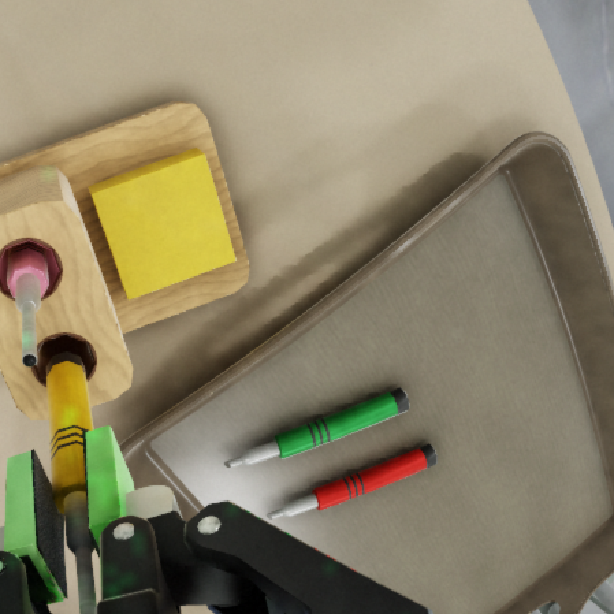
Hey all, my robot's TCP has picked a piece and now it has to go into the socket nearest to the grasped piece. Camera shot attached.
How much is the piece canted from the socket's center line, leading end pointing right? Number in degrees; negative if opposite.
+1
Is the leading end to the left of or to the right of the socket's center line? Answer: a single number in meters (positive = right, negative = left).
+0.0003
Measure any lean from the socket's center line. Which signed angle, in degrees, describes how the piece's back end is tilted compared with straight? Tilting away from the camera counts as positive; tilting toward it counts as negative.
+2°
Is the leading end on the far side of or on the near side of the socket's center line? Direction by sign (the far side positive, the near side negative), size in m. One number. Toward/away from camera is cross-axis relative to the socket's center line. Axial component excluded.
+0.0004
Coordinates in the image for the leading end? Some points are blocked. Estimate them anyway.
[65, 366]
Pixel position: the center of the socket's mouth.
[64, 362]
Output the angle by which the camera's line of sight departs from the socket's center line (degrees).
27°
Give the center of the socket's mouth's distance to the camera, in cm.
26.0 cm
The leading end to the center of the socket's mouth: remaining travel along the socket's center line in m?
0.0027 m
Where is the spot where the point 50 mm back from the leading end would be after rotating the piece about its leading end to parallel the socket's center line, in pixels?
[74, 442]
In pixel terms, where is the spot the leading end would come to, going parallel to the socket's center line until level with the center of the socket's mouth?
[65, 363]
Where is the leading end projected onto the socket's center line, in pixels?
[64, 365]
